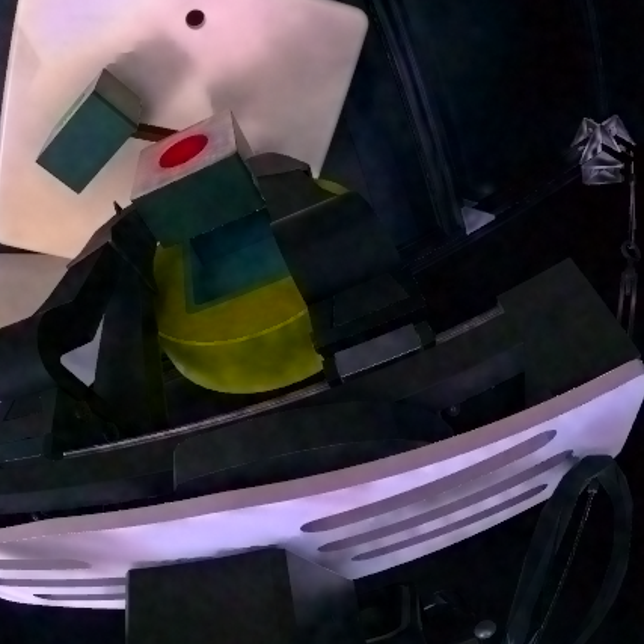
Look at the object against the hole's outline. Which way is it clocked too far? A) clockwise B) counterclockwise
A
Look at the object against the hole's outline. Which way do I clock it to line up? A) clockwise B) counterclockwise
B
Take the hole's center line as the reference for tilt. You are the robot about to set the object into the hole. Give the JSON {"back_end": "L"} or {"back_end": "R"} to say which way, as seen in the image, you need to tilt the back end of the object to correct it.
{"back_end": "R"}
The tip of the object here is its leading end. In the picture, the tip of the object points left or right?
right
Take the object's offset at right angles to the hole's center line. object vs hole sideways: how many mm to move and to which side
3 mm, right
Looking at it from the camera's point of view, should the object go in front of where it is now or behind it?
front
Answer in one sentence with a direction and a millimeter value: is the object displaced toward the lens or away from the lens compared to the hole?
It is displaced 16 mm away from the lens.
